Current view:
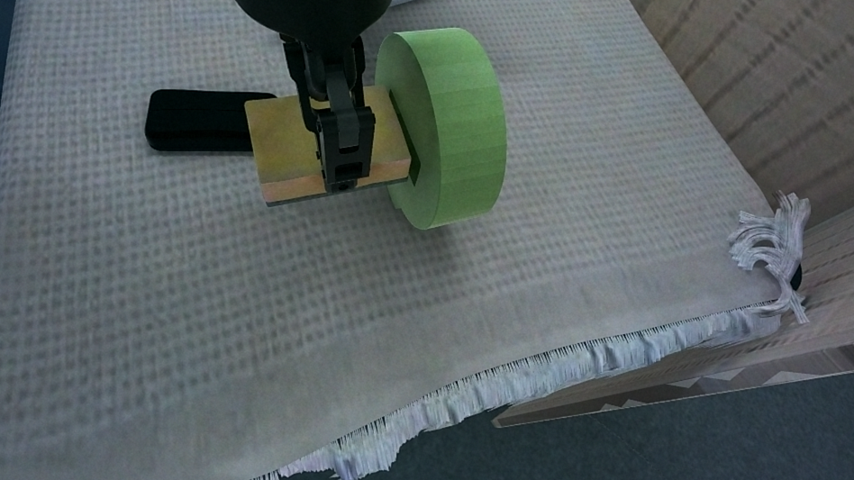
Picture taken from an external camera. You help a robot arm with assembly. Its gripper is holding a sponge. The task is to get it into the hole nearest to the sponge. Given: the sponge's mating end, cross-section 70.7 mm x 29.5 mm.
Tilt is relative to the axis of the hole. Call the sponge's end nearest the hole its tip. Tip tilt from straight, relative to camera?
3° toward the camera.
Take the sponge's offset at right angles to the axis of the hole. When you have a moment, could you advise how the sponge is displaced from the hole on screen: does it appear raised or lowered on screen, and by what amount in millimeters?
Raised, 4.2 mm
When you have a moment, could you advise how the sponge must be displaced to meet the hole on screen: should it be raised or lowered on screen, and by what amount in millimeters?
Lowered, 4.2 mm
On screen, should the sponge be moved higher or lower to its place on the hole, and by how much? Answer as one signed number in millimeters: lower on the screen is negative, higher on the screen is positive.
-4.2 mm
